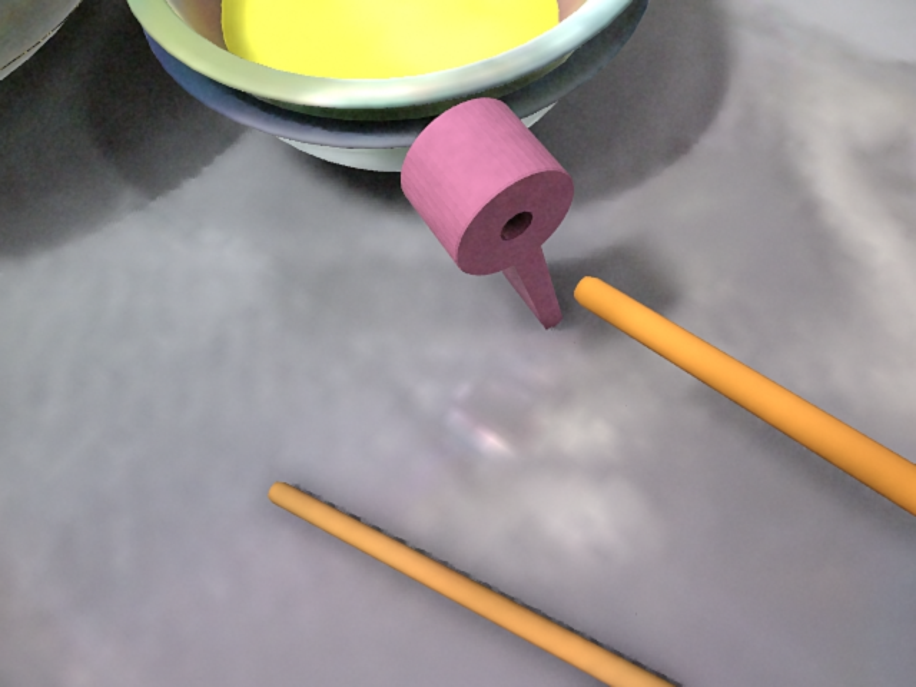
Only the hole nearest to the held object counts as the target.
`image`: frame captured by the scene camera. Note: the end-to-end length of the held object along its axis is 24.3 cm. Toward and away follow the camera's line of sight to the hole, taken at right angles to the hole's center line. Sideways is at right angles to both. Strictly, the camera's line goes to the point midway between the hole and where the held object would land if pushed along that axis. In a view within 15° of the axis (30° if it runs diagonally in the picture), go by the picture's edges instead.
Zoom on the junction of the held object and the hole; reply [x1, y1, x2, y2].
[390, 120, 700, 430]
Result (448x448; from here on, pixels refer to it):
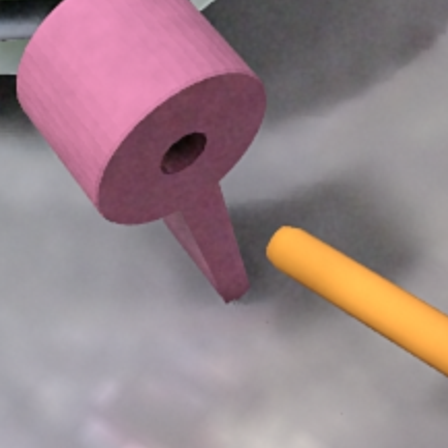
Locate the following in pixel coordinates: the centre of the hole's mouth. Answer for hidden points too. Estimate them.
[183, 153]
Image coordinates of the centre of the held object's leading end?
[277, 242]
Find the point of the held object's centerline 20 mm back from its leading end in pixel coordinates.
[394, 313]
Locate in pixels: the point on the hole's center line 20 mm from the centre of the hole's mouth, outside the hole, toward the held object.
[257, 244]
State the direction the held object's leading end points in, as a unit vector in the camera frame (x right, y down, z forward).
[-0.70, -0.52, 0.49]
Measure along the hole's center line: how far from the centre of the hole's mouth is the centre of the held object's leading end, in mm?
23.9 mm
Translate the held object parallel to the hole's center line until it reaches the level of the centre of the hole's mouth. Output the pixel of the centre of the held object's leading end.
[185, 129]
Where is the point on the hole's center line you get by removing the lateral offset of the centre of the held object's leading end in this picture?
[272, 263]
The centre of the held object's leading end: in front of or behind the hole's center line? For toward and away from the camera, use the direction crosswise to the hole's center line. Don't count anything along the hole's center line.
in front
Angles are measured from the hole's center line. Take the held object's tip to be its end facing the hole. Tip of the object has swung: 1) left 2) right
1
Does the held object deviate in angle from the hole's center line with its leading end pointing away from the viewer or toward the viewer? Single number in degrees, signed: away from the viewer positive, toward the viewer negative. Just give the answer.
3.7
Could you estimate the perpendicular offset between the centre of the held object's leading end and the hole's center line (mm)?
5.9 mm
